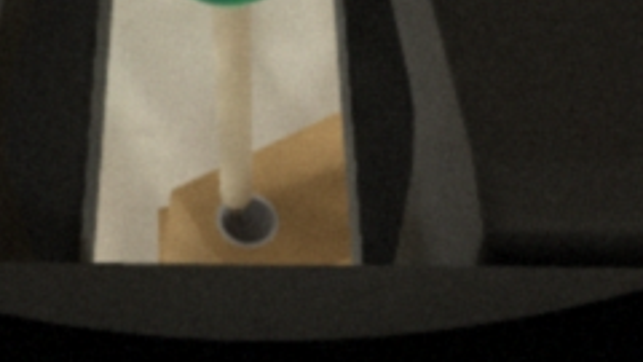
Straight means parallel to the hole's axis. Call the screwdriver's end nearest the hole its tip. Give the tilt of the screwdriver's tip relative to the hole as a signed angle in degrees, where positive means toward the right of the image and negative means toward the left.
+4°
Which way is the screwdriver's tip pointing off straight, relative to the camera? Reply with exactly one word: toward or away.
away
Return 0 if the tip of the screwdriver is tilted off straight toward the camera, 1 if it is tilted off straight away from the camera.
1
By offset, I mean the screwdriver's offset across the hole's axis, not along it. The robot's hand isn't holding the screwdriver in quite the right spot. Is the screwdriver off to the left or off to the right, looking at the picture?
It's off to the left.
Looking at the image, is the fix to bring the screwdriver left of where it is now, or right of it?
The fix is to bring it right.
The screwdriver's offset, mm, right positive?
-1.8 mm
